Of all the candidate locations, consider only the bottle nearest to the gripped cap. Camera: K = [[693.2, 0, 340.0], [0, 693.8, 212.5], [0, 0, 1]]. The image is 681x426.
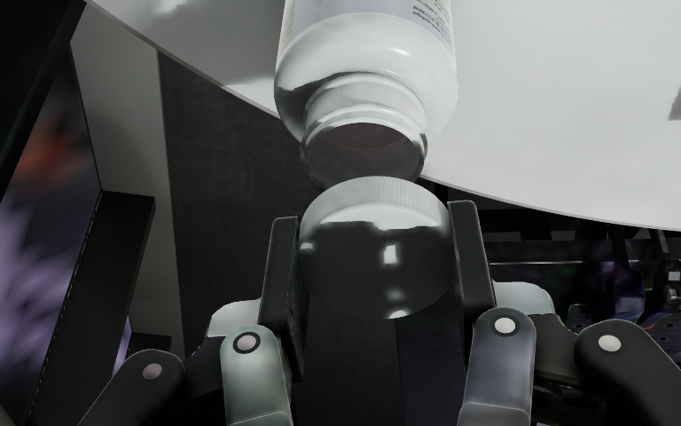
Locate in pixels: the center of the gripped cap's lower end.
(376, 237)

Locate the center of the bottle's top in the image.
(363, 162)

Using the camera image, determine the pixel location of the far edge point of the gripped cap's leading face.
(375, 291)

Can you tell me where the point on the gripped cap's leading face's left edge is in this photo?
(299, 236)

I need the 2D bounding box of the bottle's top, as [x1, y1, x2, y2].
[304, 119, 424, 200]

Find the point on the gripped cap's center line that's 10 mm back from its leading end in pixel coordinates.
(376, 264)

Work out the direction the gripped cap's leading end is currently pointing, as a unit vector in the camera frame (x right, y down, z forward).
[0.04, -0.64, 0.76]

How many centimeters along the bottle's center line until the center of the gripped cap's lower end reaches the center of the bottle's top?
2.74 cm

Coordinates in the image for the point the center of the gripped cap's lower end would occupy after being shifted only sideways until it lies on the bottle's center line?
(361, 239)

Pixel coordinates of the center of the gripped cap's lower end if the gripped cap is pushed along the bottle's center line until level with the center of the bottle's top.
(377, 159)

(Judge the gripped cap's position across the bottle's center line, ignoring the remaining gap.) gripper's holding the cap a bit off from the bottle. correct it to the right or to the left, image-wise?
to the left

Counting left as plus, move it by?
3.9 mm

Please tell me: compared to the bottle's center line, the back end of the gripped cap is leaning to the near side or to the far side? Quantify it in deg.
11.8° to the near side

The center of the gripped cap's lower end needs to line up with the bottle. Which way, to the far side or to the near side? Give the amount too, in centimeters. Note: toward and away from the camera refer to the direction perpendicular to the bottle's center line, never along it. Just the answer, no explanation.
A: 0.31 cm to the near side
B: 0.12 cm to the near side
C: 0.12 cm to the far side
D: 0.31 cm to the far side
C

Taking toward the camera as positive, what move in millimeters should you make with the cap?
-1.2 mm

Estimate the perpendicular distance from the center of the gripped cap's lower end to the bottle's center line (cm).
0.40

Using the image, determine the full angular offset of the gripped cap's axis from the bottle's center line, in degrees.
11.8
